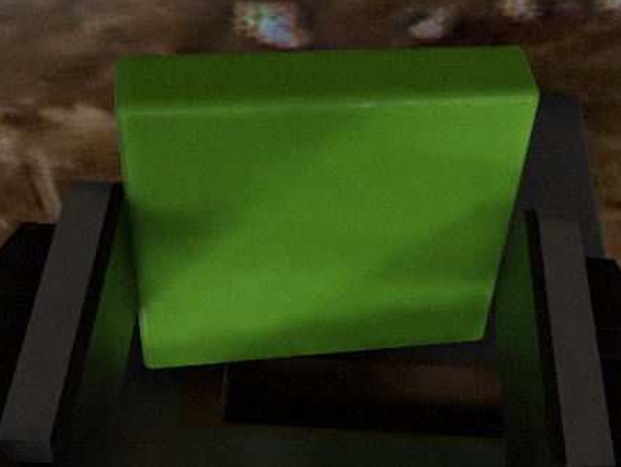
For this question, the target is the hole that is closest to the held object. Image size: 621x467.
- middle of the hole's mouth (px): (396, 397)
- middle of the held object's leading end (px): (315, 329)
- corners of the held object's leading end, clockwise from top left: (142, 316), (469, 291), (484, 342), (144, 372)
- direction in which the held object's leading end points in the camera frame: [-0.12, 0.69, 0.72]
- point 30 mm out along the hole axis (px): (421, 264)
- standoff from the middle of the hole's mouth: 7.4 mm
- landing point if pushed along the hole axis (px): (312, 360)
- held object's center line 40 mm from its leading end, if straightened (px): (334, 125)
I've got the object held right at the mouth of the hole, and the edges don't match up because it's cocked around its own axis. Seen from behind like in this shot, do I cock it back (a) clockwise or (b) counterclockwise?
a
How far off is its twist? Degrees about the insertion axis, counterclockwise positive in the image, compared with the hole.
+10.3
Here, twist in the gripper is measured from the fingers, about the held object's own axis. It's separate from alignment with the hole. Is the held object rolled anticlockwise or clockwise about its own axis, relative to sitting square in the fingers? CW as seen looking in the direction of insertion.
anticlockwise
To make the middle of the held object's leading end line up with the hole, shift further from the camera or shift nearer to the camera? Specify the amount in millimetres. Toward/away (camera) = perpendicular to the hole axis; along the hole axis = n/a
nearer, 4.6 mm
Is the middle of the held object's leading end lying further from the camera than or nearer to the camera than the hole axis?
further
